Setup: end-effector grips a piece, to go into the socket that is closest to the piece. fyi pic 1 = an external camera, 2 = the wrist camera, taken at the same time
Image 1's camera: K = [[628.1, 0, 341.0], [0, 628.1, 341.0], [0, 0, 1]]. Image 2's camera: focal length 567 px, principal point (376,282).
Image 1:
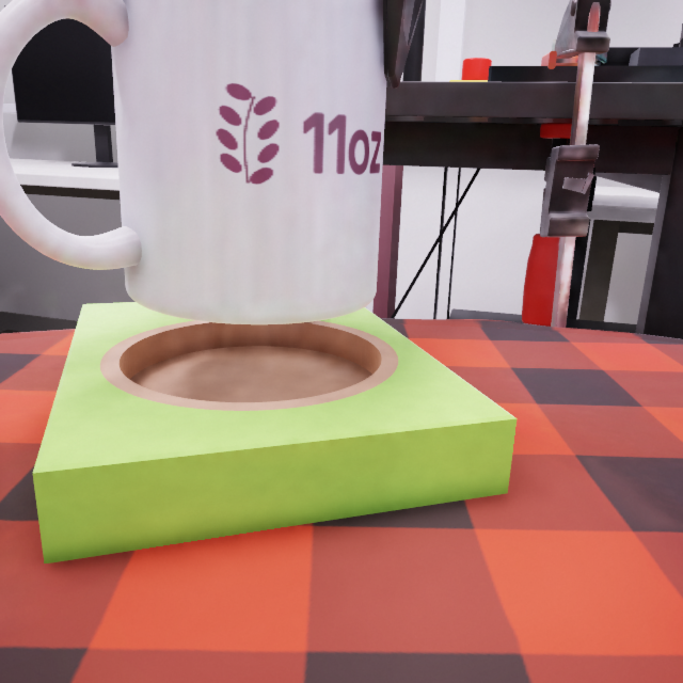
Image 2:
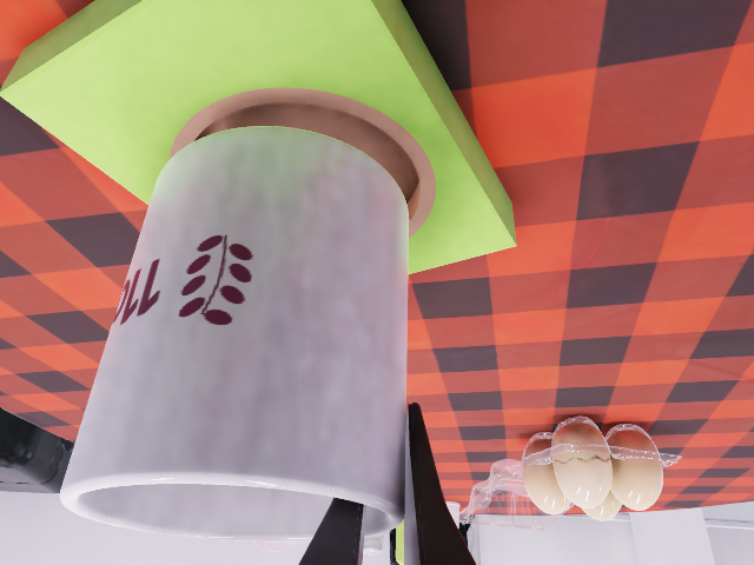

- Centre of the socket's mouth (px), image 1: (254,353)
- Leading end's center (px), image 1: (254,294)
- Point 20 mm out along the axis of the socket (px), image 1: (253,295)
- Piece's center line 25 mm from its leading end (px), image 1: (255,220)
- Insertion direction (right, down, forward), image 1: [-0.03, 0.95, 0.30]
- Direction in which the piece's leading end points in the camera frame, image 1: [-0.05, 0.95, 0.31]
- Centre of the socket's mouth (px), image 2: (304,193)
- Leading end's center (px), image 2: (285,213)
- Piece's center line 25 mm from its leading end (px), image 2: (276,275)
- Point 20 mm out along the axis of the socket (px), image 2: (297,236)
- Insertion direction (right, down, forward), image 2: [0.04, -0.85, 0.53]
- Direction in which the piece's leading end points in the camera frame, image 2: [0.02, -0.85, 0.53]
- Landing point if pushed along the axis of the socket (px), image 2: (291,173)
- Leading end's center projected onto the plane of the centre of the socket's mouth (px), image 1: (255,343)
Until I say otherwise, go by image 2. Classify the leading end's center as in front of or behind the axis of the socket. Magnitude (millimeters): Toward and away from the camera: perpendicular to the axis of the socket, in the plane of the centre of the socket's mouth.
9.3 mm in front
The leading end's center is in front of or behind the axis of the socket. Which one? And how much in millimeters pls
9.3 mm in front
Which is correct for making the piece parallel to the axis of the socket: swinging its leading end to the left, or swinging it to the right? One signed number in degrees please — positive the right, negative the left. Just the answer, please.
1
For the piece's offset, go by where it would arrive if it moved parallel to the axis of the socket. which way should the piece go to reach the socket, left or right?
right
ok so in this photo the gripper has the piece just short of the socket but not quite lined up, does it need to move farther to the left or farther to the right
farther to the right
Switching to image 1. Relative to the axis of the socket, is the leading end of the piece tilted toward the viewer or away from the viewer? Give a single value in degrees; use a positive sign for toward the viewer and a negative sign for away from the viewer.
-1
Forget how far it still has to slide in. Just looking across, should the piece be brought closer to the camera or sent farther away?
closer
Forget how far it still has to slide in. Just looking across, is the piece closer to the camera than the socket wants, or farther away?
farther away
